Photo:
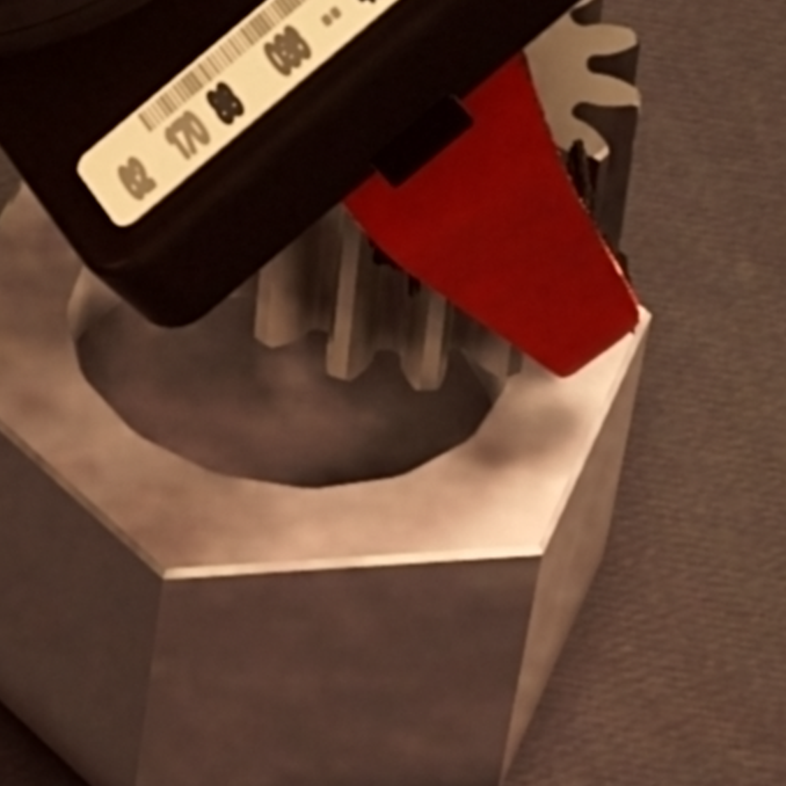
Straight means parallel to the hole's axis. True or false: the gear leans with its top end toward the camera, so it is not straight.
True
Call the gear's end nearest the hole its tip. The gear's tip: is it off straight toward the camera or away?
Away, by 2°.
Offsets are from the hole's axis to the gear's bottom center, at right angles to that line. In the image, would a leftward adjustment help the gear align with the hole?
Yes
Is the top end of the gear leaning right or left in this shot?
Left.
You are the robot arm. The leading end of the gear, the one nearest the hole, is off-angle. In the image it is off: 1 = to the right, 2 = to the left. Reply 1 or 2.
1
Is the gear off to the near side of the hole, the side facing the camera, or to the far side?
far
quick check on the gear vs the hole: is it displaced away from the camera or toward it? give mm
away from the camera, 10 mm
